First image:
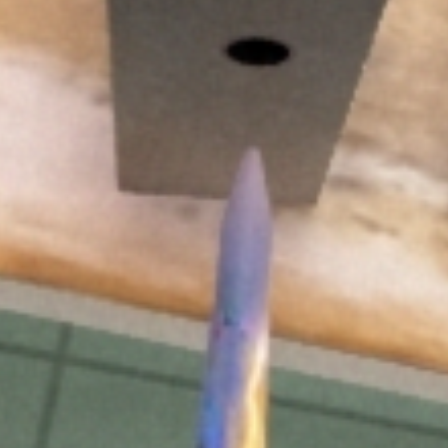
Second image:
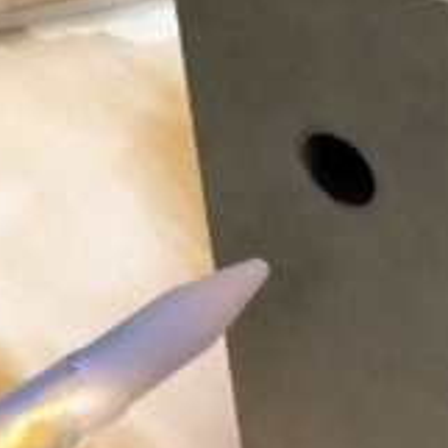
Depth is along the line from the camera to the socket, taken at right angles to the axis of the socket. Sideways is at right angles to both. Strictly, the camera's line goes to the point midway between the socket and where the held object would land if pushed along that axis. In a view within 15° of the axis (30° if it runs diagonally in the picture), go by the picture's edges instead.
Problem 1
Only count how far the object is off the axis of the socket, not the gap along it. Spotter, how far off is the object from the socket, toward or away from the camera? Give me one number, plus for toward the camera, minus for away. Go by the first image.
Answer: -4.6 mm

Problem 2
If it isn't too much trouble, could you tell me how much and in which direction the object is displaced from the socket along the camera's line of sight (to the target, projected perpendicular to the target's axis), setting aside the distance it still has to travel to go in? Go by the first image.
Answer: 4.6 mm away from the camera

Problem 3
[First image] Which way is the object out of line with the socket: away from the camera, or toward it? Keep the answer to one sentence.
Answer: It is out of line away from the camera.
